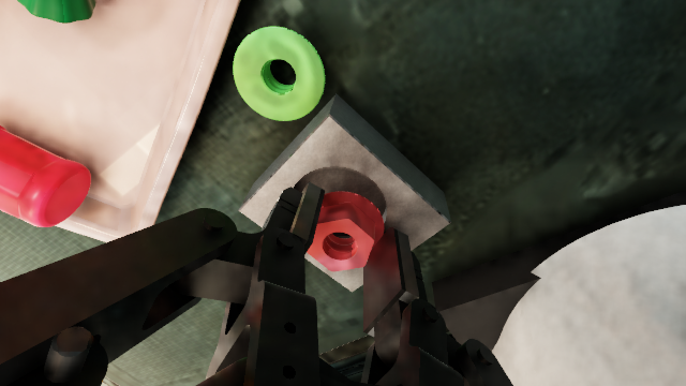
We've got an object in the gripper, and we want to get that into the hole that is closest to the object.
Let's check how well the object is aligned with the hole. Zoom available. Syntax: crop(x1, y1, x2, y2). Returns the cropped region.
crop(250, 110, 470, 330)
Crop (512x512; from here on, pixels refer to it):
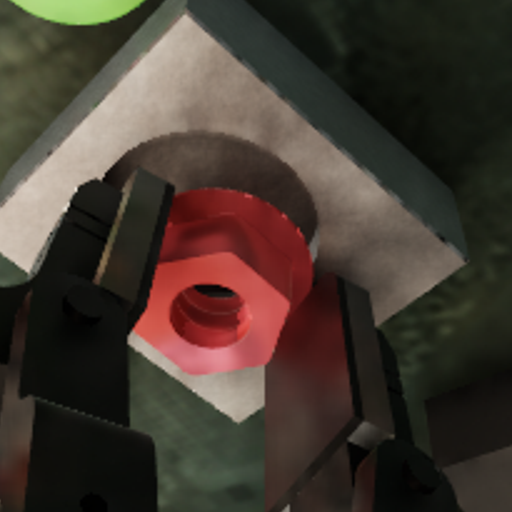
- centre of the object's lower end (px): (217, 269)
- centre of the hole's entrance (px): (204, 232)
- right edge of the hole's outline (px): (317, 251)
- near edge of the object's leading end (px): (231, 188)
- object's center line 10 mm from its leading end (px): (211, 304)
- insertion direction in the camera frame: [0.09, -0.53, 0.84]
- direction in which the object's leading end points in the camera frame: [0.09, -0.51, 0.86]
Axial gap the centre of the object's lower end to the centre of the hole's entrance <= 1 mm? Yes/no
yes
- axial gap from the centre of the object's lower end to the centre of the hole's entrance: 1.0 mm
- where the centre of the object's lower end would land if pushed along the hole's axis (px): (217, 266)
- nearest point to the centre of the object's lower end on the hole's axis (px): (203, 235)
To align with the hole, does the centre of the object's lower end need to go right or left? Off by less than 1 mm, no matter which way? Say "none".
left
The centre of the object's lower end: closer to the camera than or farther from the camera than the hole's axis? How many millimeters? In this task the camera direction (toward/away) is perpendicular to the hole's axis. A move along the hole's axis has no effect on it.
farther, 6.7 mm
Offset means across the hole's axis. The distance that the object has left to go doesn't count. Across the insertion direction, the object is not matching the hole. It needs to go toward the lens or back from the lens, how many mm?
Toward the lens, 6.7 mm.
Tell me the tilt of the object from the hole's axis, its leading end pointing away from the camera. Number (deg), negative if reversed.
1.7
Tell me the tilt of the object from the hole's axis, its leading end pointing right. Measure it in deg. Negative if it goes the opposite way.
-0.1
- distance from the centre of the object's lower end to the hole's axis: 7.4 mm
